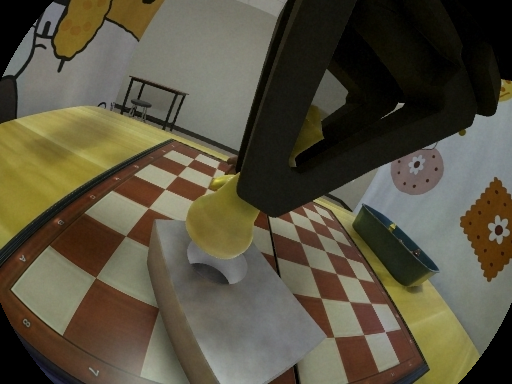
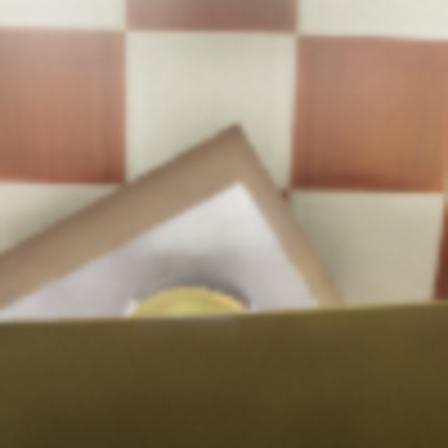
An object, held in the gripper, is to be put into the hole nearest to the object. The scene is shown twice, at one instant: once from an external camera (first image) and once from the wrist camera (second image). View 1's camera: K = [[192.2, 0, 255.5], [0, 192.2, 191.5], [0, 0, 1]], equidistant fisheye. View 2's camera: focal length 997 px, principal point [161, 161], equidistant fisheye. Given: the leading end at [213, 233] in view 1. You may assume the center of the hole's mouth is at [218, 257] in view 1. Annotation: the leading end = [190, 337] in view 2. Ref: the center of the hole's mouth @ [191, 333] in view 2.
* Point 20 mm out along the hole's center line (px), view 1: [236, 222]
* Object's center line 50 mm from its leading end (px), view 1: [303, 123]
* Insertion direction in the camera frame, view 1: [-0.44, 0.83, 0.35]
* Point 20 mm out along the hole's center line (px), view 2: [189, 391]
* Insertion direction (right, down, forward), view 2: [0.05, -0.36, 0.93]
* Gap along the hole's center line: 11.5 mm
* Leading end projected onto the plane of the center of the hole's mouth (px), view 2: [191, 306]
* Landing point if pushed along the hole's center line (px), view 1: [204, 253]
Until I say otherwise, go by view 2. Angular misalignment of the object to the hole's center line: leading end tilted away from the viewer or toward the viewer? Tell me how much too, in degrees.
Toward, 12 degrees
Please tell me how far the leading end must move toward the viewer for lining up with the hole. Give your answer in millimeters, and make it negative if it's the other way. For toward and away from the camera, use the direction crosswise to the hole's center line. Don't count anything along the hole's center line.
-6.0
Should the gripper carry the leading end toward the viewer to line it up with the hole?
No
